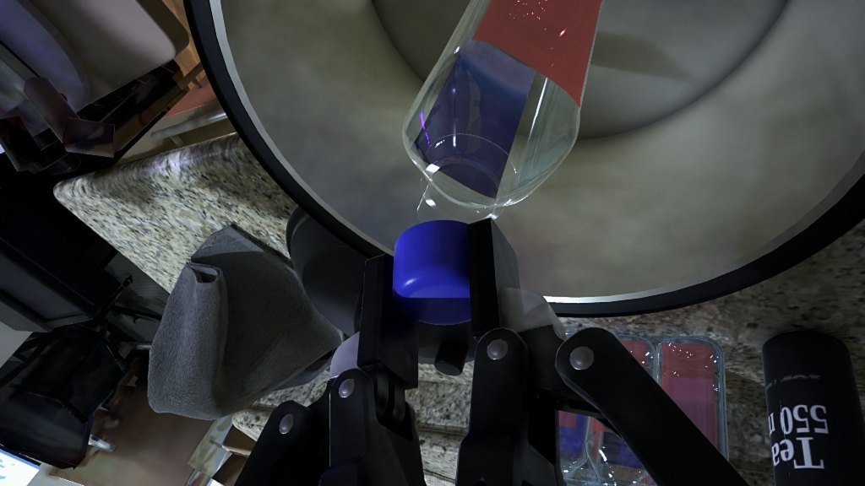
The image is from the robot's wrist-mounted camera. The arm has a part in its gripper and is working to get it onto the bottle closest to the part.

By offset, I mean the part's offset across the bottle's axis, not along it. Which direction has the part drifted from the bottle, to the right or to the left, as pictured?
It has drifted to the right.
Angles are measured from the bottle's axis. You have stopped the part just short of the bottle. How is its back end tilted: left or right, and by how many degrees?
Right, 16°
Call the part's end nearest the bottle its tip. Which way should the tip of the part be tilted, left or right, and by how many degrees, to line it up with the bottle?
Right, 16 degrees
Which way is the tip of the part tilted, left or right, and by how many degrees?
Left, 16 degrees
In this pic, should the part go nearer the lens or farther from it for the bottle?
Farther
